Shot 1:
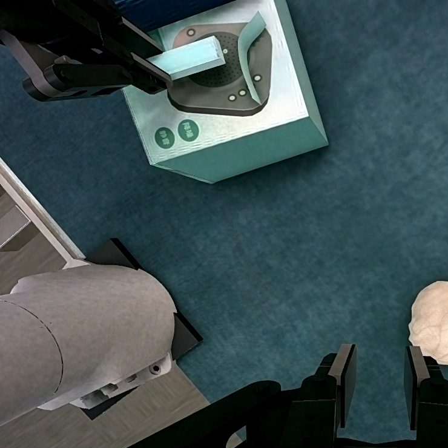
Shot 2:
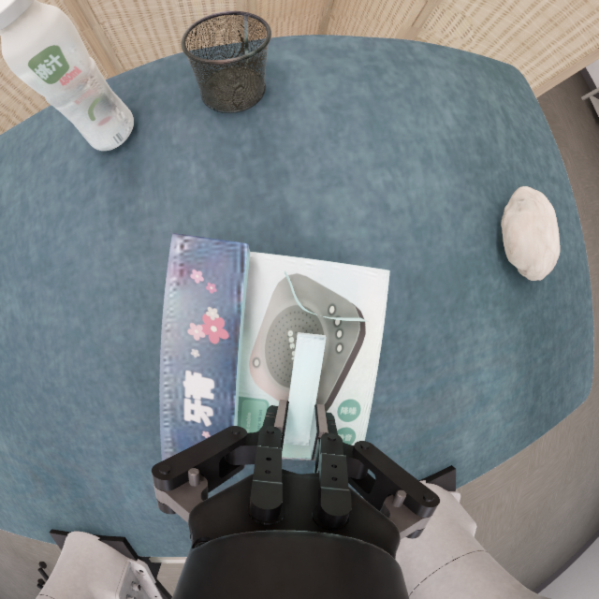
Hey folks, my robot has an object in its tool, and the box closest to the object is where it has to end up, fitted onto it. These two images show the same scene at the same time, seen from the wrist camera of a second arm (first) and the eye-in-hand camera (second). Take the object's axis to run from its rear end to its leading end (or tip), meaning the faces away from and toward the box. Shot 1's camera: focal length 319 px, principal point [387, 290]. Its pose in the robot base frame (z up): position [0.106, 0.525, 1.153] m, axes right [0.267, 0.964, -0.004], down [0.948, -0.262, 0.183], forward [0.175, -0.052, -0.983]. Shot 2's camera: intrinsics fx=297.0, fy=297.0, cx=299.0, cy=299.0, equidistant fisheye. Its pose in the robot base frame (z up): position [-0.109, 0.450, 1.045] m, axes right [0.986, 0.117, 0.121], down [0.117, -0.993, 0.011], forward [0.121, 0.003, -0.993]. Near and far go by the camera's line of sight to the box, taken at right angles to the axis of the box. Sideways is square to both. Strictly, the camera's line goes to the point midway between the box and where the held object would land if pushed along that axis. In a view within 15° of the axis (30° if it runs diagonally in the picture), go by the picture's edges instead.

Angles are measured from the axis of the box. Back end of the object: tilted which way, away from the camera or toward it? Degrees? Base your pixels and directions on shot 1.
Away from the camera, 6.3°

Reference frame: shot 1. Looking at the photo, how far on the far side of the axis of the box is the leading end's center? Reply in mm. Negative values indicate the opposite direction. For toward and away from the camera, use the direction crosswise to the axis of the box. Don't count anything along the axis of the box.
12.0

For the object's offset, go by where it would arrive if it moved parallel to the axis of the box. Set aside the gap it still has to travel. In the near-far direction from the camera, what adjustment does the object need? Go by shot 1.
Move it nearer the camera.

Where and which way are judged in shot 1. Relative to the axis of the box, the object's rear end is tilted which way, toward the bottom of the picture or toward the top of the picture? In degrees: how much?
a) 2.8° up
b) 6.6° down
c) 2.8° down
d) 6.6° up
a

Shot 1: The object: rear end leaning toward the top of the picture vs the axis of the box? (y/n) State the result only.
Yes

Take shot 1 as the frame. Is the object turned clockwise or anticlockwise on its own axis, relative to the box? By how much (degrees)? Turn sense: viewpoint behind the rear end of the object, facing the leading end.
Clockwise, 0.7°

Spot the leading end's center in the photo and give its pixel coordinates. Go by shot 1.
[179, 66]

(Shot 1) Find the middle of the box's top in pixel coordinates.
[207, 79]

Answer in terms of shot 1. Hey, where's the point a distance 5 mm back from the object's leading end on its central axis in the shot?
[175, 63]

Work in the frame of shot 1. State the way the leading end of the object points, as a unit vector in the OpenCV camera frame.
[0.06, -0.08, 1.00]

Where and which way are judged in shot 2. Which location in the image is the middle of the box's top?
[309, 367]

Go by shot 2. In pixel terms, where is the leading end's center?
[303, 390]

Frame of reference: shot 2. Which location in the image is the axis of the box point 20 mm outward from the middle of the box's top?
[314, 374]

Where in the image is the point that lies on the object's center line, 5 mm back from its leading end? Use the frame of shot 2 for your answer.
[303, 392]

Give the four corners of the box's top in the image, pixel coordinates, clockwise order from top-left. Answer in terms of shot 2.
[248, 250], [390, 270], [361, 460], [229, 455]

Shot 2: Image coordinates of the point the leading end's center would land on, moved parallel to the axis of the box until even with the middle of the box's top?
[300, 382]

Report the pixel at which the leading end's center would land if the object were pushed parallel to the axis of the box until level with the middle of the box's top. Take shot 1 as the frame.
[192, 76]

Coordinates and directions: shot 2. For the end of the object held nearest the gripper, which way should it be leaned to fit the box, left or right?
right

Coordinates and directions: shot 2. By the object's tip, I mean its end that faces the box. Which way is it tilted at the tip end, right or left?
right
